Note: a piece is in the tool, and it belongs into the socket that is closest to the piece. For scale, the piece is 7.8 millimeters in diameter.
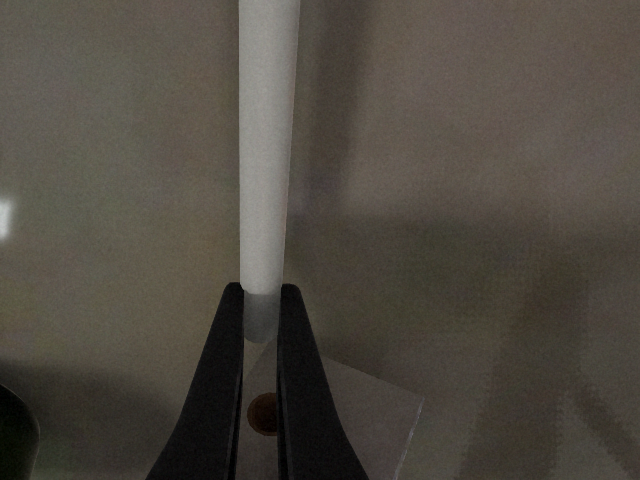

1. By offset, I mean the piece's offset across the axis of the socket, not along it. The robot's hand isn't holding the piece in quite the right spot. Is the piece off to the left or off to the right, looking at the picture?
It's off to the left.

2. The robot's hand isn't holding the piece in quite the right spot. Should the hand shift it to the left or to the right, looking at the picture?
It should shift it to the right.

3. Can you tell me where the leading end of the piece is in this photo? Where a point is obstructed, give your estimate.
[259, 329]

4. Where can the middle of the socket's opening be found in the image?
[271, 413]

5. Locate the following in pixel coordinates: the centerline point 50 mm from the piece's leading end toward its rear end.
[266, 121]

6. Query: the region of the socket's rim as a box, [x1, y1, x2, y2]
[250, 395, 292, 432]

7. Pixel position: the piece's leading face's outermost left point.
[240, 329]

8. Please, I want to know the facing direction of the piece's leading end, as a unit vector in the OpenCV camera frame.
[-0.08, 0.72, 0.69]

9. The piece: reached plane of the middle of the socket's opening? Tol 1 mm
no

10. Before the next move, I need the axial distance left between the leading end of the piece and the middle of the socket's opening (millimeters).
32.1 mm

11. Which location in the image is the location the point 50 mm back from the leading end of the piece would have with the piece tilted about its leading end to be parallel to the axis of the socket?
[262, 120]

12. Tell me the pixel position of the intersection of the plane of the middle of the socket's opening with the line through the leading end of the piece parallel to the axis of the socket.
[258, 413]
